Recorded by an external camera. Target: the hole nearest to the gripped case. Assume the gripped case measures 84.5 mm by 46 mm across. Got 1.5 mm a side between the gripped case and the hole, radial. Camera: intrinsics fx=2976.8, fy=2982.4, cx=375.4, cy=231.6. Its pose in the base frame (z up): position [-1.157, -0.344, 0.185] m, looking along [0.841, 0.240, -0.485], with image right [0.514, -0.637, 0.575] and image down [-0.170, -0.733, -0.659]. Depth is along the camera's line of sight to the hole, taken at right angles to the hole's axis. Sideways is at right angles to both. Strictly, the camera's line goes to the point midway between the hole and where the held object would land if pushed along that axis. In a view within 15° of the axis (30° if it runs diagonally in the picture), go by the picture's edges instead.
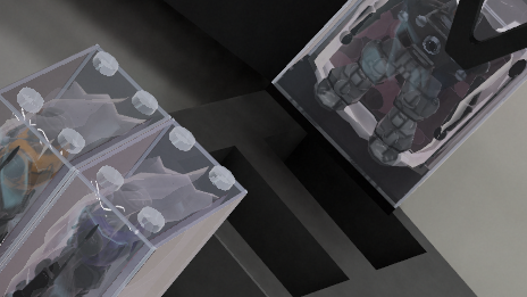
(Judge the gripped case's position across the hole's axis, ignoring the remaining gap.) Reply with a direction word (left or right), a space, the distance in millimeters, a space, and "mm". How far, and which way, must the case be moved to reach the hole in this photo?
right 19 mm
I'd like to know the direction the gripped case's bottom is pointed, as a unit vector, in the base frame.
[0.02, 0.07, -1.00]
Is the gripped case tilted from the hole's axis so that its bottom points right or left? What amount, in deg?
Left, 4°
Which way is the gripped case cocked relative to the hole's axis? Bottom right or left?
Left
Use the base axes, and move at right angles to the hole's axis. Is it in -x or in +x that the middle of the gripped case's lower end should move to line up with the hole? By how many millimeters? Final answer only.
+x, 16 mm
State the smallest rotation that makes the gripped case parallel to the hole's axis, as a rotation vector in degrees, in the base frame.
[-4, 1, 0]
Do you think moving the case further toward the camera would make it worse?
Yes
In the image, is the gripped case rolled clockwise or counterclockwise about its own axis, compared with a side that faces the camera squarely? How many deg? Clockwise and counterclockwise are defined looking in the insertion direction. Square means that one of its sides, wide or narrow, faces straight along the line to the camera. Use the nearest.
Clockwise, 2°
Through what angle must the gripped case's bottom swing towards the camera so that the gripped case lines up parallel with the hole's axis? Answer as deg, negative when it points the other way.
2
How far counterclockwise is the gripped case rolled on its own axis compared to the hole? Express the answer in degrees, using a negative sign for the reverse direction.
13
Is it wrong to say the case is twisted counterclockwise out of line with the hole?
No
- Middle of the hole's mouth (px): (345, 195)
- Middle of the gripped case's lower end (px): (344, 136)
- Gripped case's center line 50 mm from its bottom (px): (408, 71)
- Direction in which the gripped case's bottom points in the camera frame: [-0.61, 0.60, 0.51]
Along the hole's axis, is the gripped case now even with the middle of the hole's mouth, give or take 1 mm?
No
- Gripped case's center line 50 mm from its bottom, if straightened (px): (404, 65)
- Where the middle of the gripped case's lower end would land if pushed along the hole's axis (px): (309, 178)
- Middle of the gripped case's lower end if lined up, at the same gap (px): (380, 154)
